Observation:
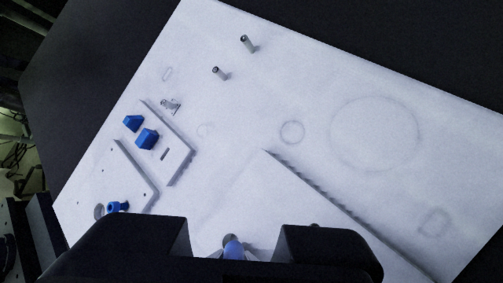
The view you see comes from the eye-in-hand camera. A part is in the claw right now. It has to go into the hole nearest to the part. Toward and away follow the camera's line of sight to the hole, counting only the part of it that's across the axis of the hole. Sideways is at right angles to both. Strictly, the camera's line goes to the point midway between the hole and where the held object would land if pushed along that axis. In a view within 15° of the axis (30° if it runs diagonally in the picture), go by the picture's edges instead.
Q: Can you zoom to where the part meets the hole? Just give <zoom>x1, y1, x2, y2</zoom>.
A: <zoom>170, 183, 270, 283</zoom>
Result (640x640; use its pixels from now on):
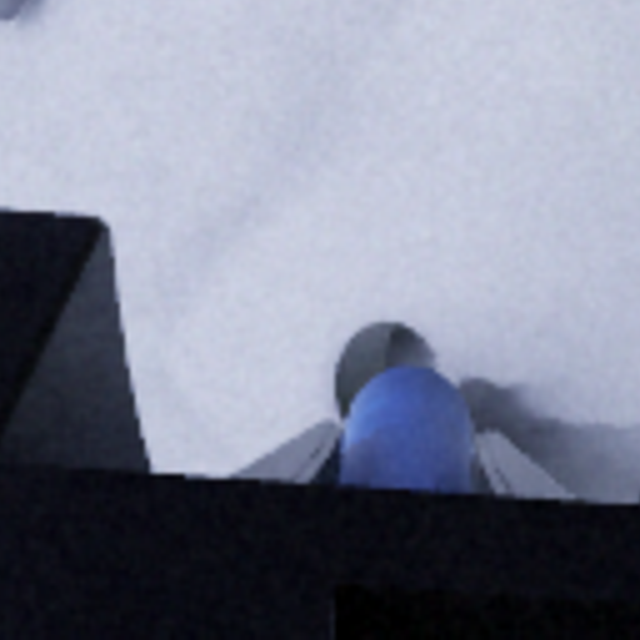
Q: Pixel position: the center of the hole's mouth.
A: [388, 390]
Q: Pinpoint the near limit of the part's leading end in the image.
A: [462, 395]
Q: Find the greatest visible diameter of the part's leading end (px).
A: 137 px
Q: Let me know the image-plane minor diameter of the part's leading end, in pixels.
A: 125 px
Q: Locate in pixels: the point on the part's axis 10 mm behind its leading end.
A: [406, 461]
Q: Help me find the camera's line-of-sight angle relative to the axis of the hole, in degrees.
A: 32.2°
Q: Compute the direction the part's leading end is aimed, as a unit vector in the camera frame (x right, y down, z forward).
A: [-0.05, 0.16, 0.99]
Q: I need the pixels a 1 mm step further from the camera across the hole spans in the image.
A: 6.6
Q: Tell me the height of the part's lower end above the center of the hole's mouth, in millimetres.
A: 7.2 mm
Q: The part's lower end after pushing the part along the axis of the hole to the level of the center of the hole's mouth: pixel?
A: [435, 416]
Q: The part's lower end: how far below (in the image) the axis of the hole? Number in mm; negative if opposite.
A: 5.5
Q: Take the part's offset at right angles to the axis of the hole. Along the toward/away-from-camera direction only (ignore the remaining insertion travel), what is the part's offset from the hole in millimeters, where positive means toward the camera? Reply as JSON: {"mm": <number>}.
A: {"mm": 5.1}
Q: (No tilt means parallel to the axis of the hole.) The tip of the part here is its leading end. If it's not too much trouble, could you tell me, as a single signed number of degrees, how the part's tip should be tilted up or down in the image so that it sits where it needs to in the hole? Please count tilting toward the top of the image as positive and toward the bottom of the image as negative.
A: -14.8°
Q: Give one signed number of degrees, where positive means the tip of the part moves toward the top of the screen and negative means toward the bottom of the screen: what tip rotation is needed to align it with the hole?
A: -14.8
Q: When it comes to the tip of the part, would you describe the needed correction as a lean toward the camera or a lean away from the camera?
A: Toward
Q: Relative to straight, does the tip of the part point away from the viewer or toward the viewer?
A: away
